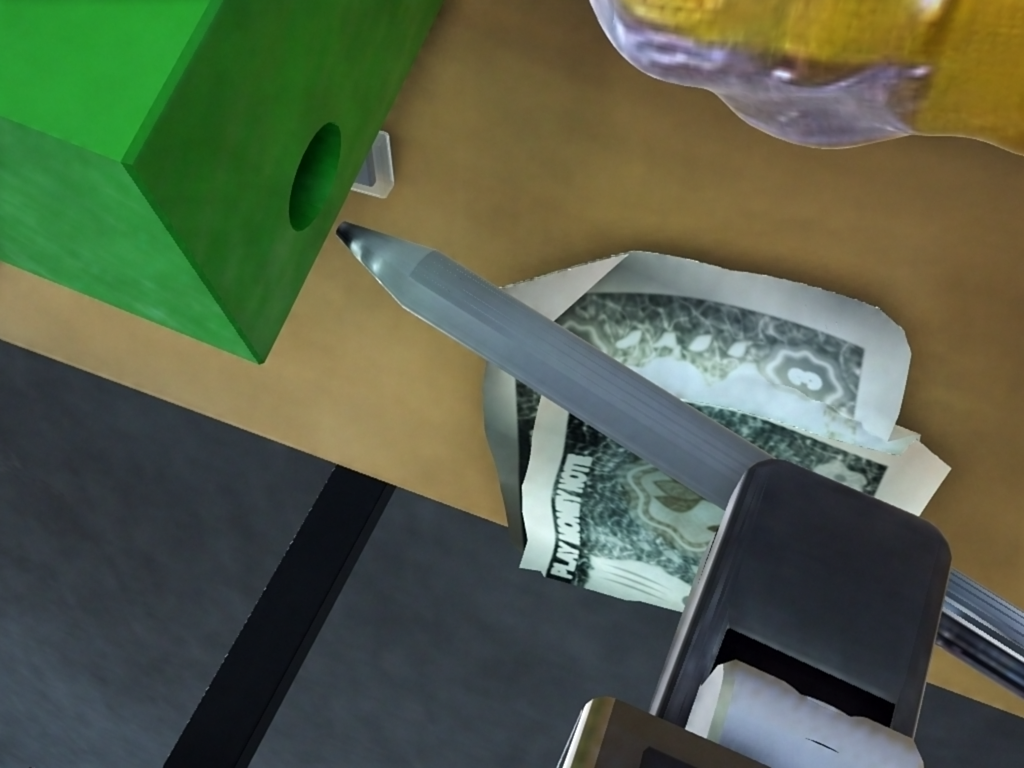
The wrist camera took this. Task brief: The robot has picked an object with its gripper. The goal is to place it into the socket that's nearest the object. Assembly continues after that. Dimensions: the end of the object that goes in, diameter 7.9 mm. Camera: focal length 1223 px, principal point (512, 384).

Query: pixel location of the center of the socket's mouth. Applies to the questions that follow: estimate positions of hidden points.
(315, 177)

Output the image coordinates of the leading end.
(341, 228)

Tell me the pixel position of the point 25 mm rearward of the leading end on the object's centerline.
(514, 335)

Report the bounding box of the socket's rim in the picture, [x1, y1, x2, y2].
[288, 121, 341, 231]

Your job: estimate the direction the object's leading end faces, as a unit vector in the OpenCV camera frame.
[-0.82, -0.52, 0.25]

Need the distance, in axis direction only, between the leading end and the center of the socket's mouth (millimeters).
5.4

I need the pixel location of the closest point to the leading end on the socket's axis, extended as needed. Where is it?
(356, 193)

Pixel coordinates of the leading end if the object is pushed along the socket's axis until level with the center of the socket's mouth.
(299, 212)

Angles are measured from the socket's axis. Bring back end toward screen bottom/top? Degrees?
Toward screen top, 10°

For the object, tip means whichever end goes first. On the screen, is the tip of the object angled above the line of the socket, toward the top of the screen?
Yes

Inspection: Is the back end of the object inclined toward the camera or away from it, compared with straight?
The back end is inclined 9° toward the camera.

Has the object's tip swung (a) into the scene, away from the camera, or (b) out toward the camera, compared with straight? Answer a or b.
a

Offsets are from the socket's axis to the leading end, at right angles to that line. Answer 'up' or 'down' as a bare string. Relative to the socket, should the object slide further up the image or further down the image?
up

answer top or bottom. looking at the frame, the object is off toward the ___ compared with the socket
bottom

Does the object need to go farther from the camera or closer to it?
Farther from the camera, by 1.1 mm.

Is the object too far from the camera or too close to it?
Too close to the camera, by 1.1 mm.

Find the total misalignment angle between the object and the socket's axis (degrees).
13
